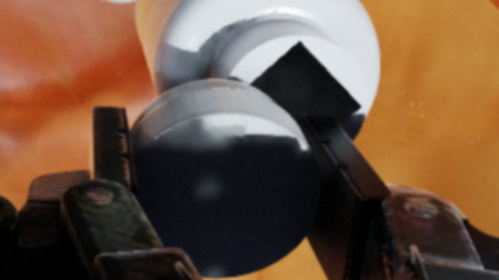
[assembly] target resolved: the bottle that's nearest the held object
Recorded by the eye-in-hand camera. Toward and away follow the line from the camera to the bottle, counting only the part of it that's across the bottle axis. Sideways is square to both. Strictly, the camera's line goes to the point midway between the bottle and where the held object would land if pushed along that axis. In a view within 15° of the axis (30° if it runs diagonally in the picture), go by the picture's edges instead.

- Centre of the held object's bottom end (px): (209, 153)
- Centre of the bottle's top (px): (293, 105)
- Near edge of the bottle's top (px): (259, 44)
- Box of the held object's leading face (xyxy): [125, 79, 294, 221]
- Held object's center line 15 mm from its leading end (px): (220, 195)
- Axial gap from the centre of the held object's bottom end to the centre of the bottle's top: 4.0 mm
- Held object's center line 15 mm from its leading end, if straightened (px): (222, 185)
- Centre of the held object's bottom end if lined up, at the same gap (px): (299, 112)
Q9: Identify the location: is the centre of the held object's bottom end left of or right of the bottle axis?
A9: Left
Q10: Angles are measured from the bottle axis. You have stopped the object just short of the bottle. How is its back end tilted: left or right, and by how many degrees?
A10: Left, 4.9°
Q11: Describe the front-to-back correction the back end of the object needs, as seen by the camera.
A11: Leaning toward the camera
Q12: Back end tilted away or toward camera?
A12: away
